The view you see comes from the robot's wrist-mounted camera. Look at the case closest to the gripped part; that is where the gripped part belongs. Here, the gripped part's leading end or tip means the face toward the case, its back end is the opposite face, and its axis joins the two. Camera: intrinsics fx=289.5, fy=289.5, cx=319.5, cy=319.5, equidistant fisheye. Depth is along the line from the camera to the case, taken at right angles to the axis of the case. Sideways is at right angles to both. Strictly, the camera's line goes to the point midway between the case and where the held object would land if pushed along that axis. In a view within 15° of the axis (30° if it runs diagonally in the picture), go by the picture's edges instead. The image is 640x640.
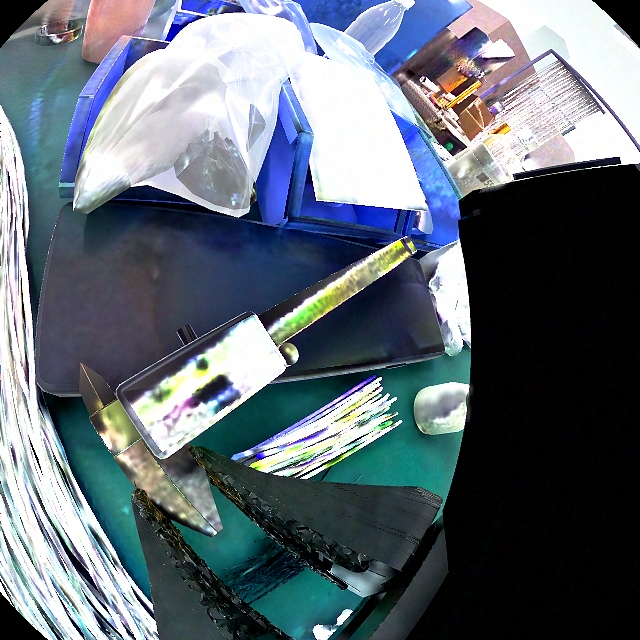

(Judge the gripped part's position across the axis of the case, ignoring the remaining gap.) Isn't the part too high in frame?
No
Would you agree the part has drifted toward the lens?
Yes
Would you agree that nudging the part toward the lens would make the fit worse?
Yes
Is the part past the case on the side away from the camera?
No
